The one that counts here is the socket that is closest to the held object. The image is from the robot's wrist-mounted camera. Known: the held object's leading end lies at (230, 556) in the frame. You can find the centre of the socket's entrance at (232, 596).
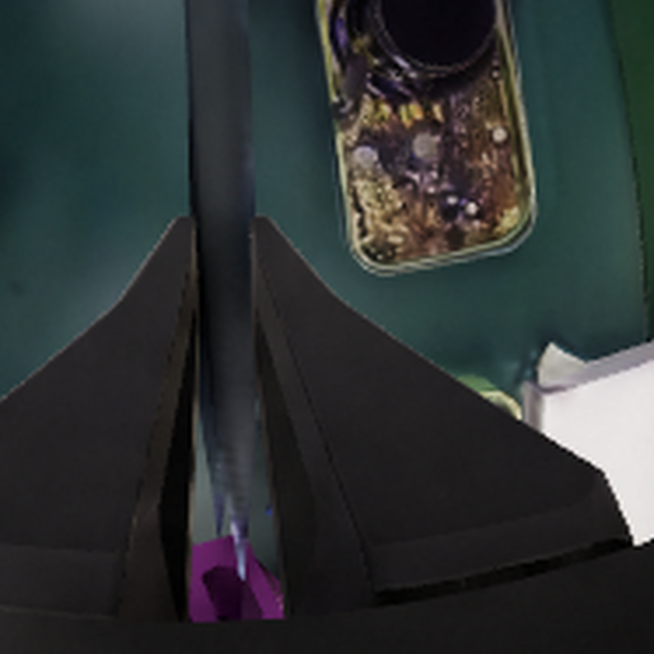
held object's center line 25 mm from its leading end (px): (229, 493)
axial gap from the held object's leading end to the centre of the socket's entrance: 2 mm
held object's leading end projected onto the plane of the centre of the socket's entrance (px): (230, 560)
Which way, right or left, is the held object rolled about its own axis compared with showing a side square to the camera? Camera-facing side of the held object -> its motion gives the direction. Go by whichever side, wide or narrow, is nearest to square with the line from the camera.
right
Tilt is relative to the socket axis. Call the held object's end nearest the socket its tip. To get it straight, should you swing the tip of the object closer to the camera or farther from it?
farther
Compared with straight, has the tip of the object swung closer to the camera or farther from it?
closer
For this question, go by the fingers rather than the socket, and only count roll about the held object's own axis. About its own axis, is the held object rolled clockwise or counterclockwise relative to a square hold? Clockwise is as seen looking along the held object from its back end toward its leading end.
counterclockwise
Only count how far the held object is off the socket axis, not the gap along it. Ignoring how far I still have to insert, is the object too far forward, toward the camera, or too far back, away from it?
It's too far back.
